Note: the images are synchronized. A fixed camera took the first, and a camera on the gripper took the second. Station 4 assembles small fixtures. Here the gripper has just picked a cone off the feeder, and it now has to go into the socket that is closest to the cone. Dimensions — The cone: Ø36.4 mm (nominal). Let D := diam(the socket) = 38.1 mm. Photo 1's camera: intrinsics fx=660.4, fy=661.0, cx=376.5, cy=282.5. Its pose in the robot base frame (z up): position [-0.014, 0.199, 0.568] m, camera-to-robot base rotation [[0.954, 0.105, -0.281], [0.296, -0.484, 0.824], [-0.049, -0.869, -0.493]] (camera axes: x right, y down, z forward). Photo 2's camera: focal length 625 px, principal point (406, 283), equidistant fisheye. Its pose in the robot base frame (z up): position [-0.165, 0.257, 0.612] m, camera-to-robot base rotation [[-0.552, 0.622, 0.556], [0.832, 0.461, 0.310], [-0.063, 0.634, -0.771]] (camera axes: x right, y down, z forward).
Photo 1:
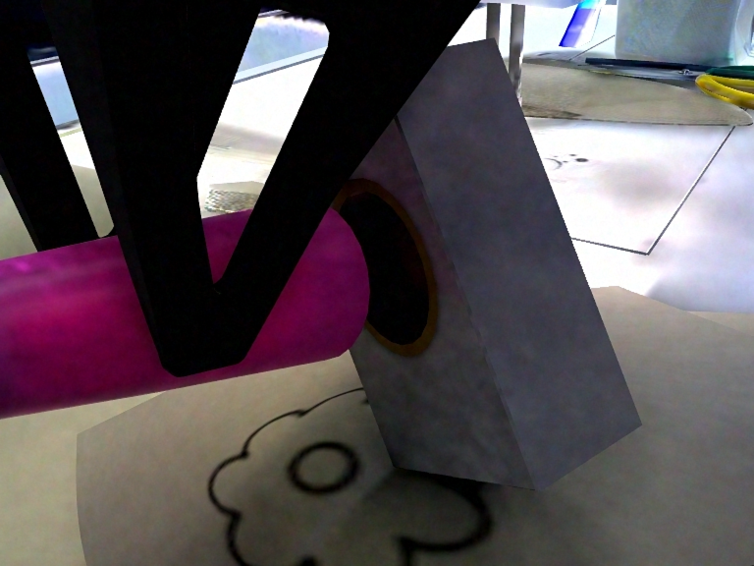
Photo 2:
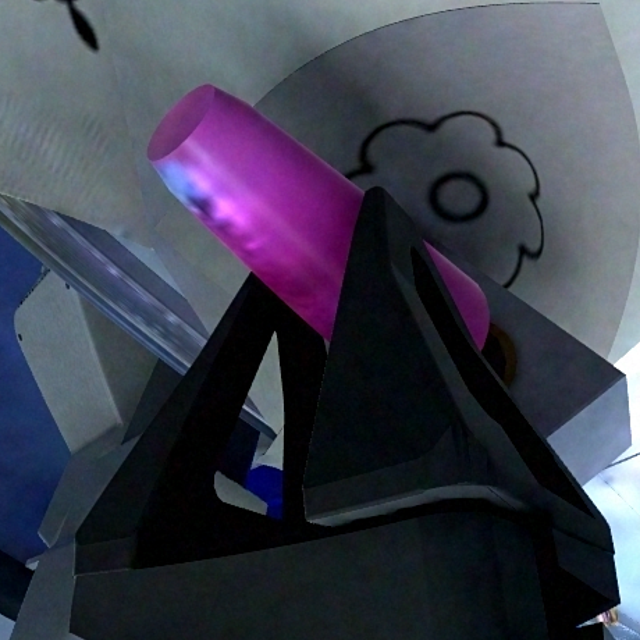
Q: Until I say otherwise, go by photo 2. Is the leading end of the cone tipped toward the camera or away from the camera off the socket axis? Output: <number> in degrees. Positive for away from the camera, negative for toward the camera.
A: 11

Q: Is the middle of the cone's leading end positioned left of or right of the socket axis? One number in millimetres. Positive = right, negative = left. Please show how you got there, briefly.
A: Leading end at (425, 332), socket at (439, 371)
Gap along the axis ≈ 18.0 mm
Pushed straight in, it lands at (443, 377)
Its miss has a component of 2.1 px right
Scale that way ≈ 3.59 px/mm
Offset = 2.1 / 3.59 = 0.6 mm
Answer: 0.6

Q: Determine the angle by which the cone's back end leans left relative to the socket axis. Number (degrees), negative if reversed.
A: 17

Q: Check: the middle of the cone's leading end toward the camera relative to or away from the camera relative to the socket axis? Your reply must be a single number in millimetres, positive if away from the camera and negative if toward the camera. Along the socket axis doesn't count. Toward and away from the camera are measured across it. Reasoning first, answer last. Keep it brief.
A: Photo 2: leading end at (425, 332), socket at (439, 371)
Photo 1: leading end at (309, 280), socket at (379, 269)
Let g be the gap along the axis, d the offset away from photo 2's camera, and s the offset to the right in photo 2
s ≈ 0.6 mm
In photo 2 it looks 10.6 mm out along the axis: 0.71 g + 0.7 d = 10.6
In photo 1 it looks -3.1 mm across the axis (down is positive): 0.97 d - 0.26 s = -3.1
Solving: g = 17.9 mm, d = -3.0 mm
Answer: -3.0
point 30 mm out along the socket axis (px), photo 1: (265, 311)
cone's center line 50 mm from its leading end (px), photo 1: (92, 322)
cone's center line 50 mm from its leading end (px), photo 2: (301, 227)
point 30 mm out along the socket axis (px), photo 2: (405, 292)
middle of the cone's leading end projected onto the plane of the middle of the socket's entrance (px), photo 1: (375, 257)
